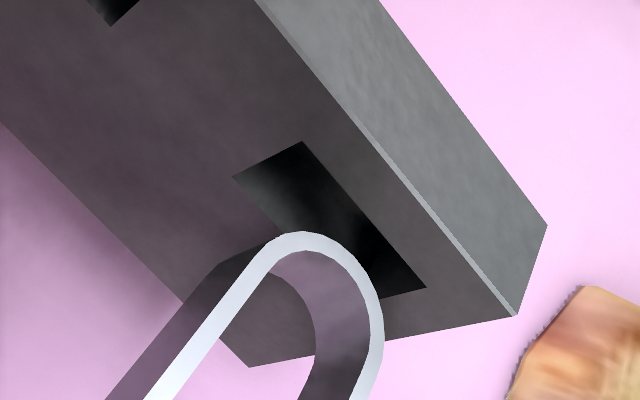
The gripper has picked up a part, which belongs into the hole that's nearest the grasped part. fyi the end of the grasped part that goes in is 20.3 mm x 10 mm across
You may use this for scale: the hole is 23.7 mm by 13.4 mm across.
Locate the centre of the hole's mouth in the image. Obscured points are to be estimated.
[328, 231]

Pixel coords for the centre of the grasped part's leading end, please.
[327, 266]

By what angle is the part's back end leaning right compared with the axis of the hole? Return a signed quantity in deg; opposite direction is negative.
-1

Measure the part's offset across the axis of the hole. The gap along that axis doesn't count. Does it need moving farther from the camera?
No.

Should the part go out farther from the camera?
No

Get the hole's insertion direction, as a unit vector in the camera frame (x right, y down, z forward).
[0.42, -0.64, 0.64]

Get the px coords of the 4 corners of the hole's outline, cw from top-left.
[231, 176], [302, 140], [427, 287], [350, 306]

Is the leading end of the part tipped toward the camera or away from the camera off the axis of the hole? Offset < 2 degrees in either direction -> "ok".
ok

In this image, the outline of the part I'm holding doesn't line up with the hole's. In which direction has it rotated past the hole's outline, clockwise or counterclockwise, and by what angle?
Counterclockwise, 2°.

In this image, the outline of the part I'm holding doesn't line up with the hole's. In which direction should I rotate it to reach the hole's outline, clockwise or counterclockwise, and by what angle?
Clockwise, 2°.

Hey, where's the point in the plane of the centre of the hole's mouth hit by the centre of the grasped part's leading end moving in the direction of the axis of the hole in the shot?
[335, 252]

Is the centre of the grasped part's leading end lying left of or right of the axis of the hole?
right

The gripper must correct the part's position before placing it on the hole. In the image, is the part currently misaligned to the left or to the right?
To the right

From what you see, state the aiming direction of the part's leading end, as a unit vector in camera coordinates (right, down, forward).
[0.43, -0.64, 0.63]

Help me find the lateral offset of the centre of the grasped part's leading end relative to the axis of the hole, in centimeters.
0.35 cm
